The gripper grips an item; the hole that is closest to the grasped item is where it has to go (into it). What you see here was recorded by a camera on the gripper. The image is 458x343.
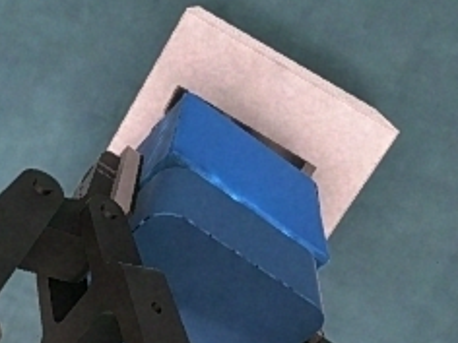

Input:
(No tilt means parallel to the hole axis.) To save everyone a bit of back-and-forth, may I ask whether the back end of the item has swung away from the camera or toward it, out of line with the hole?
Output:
Away
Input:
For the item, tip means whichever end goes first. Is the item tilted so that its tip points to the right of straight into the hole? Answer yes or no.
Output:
no
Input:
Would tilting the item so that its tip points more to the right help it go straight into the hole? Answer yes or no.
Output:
yes
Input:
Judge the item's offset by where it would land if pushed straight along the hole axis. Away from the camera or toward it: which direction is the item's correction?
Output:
Away from the camera.
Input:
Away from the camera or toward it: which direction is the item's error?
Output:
Toward the camera.
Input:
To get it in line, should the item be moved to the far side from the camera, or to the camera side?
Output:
To the far side from the camera, 7.9 mm.
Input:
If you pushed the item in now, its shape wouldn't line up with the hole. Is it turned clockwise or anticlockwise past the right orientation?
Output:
It's turned clockwise past it.
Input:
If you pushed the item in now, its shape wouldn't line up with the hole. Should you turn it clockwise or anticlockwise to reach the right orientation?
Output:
Turn it anticlockwise.
